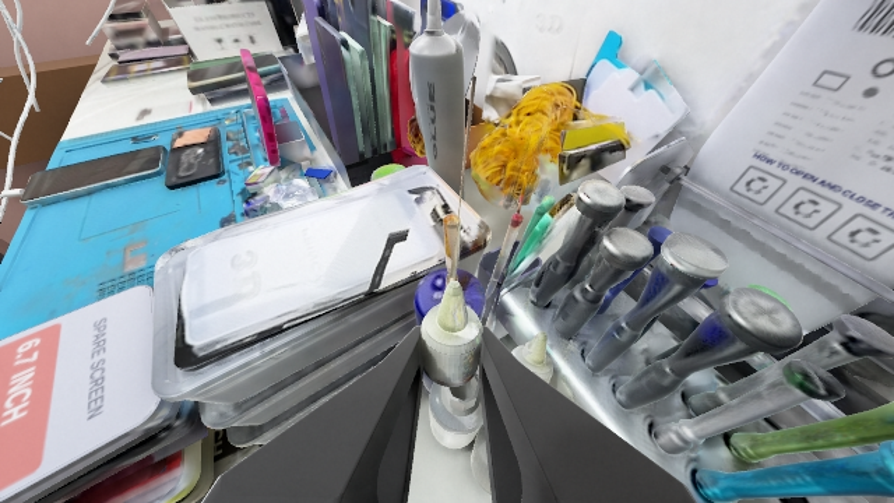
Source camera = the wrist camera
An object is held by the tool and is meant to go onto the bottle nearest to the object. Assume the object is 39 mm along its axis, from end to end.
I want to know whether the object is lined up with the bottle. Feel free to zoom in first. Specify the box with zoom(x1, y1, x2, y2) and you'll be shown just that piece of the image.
zoom(350, 270, 540, 460)
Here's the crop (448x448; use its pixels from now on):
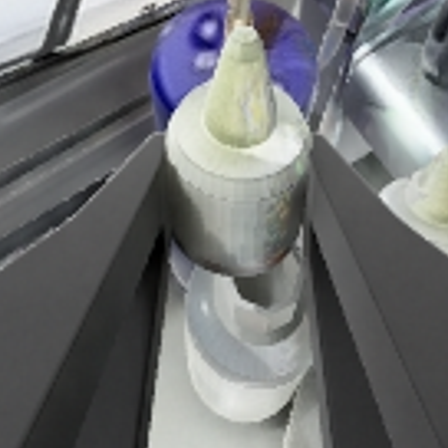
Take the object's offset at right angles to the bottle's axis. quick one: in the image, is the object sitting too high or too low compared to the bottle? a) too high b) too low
b
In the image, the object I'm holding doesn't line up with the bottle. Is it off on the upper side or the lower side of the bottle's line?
lower
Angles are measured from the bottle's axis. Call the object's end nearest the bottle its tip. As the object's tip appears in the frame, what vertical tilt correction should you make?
Tip tilted up
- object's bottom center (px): (234, 215)
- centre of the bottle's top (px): (264, 269)
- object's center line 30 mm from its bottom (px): (237, 81)
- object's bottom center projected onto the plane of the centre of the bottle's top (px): (232, 277)
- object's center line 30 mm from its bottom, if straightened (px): (235, 138)
